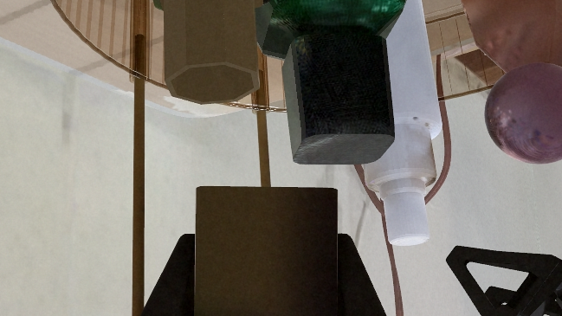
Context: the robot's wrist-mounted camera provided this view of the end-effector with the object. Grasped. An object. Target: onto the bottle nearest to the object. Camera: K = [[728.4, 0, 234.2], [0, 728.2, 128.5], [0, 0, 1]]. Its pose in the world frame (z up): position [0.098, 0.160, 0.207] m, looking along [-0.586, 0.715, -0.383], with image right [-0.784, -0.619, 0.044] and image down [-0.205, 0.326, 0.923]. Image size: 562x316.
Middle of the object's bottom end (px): [266, 210]
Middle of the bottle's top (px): [212, 84]
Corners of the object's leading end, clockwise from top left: [194, 185], [339, 187], [325, 231], [205, 229]
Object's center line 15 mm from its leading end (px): [265, 281]
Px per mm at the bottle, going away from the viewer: 1.8
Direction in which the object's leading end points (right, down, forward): [0.02, -0.92, 0.40]
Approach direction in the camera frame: [-0.04, -0.92, 0.38]
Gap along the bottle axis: 34.3 mm
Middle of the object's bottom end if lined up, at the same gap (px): [217, 223]
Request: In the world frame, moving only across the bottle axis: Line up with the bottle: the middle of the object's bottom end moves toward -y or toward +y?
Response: +y
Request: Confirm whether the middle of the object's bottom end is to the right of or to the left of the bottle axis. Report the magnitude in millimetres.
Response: 10.5 mm right
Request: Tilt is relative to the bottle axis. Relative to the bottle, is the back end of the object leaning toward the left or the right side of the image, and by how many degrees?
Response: Toward the left side, 4 degrees
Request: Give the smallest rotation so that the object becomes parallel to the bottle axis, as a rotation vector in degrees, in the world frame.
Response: [2, -4, 0]
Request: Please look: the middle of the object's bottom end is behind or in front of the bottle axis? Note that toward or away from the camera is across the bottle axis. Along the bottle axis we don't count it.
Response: In front
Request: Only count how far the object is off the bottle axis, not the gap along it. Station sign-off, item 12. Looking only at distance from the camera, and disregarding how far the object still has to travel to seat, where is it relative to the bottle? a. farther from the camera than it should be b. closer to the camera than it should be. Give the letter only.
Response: b
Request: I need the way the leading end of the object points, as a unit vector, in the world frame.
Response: [-0.06, -0.03, -1.00]
